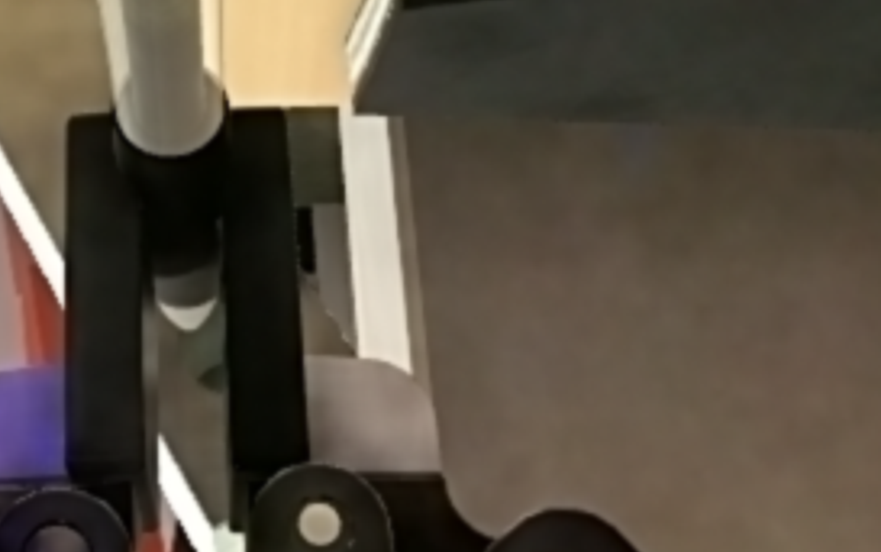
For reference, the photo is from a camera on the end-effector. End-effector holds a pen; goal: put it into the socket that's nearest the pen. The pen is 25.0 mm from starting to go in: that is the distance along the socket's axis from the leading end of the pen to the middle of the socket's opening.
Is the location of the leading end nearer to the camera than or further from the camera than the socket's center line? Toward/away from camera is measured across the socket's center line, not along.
nearer

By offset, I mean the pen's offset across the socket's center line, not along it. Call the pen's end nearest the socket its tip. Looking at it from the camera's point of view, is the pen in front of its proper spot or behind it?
front
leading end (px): [188, 316]
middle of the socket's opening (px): [234, 341]
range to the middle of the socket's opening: 20.5 cm
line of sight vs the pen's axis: 20 degrees
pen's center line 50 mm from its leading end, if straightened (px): [169, 134]
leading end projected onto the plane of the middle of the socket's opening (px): [195, 376]
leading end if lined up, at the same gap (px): [232, 277]
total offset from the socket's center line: 8 mm
